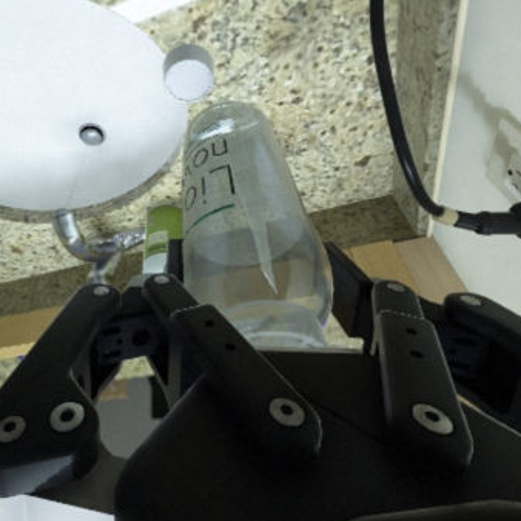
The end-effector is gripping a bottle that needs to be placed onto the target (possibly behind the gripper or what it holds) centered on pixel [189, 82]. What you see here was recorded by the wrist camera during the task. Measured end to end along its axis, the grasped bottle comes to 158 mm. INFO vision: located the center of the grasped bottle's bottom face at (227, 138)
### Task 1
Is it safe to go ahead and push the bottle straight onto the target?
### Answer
No. Swing the bottle's back end 6° away from the viewer, pivoting on its leading end. Move the bottle 20 mm to the left and 24 mm toward the viewer. Then push it straight on.
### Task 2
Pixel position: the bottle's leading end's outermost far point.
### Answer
(230, 172)
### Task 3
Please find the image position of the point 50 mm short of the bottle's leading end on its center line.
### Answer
(236, 187)
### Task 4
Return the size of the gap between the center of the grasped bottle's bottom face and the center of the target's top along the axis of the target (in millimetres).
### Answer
37 mm
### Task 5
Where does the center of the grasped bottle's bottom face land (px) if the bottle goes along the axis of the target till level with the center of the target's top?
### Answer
(221, 107)
